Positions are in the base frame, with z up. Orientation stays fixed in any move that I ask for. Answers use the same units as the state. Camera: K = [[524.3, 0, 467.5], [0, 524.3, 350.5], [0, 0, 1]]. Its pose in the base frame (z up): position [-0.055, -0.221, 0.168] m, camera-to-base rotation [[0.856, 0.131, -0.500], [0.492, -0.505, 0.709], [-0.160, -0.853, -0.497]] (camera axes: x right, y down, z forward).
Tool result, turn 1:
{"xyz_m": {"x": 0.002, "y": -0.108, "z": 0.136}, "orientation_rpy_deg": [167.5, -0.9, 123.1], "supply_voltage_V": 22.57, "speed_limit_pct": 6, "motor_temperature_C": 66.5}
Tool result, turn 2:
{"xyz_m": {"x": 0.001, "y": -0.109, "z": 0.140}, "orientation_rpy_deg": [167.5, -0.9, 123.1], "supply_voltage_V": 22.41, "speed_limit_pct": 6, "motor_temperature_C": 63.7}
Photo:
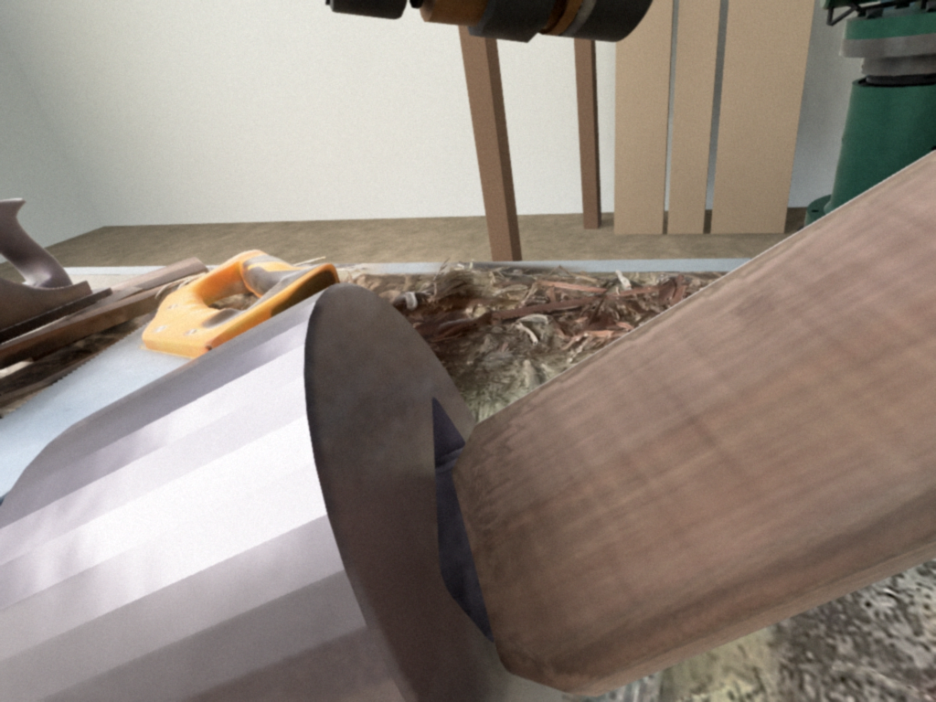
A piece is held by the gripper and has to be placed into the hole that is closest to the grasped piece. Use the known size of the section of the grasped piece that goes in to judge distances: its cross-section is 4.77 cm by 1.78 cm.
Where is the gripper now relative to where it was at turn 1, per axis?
{"x": -0.001, "y": -0.001, "z": 0.004}
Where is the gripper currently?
{"x": 0.001, "y": -0.109, "z": 0.140}
